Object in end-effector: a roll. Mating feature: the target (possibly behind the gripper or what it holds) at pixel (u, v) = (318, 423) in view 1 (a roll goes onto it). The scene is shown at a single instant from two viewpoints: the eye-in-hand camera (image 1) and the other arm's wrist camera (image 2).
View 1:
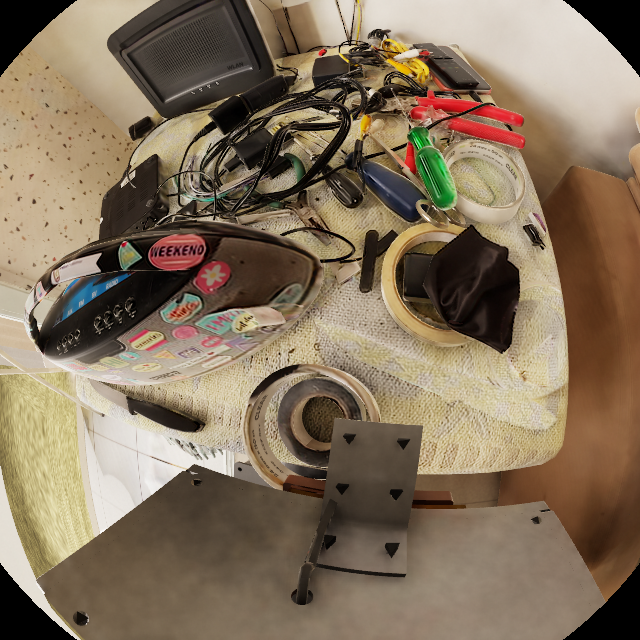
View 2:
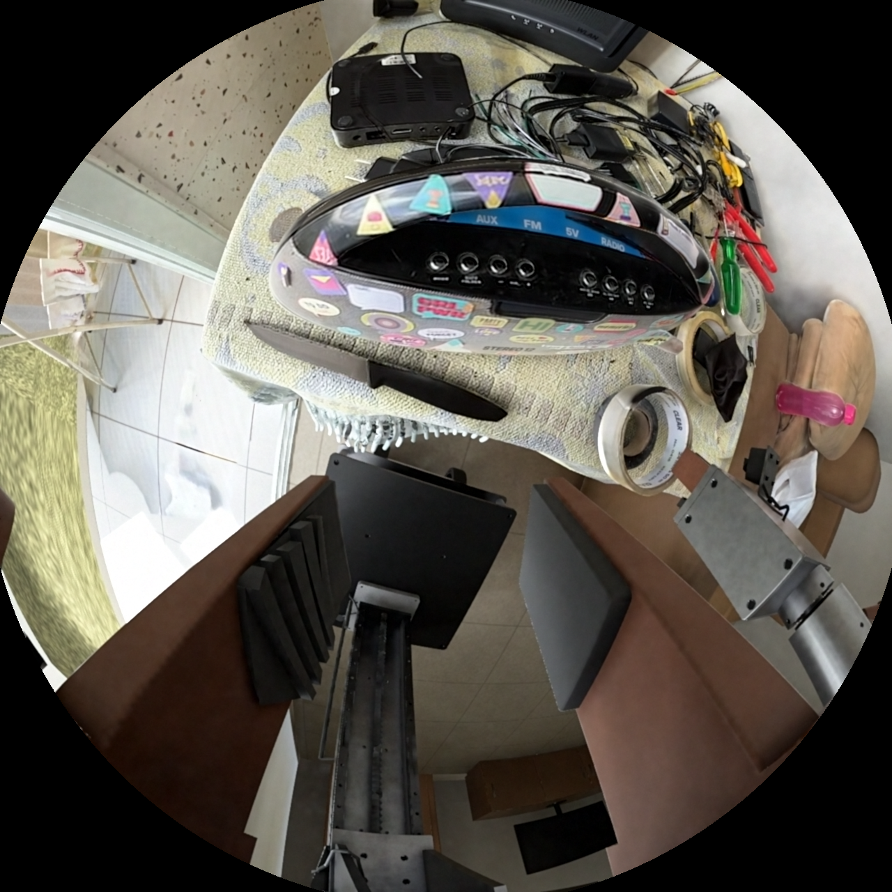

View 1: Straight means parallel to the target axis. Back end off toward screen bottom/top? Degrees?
Toward screen top, 3°

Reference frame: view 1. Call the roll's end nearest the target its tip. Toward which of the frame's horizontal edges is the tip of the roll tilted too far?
Toward the bottom edge
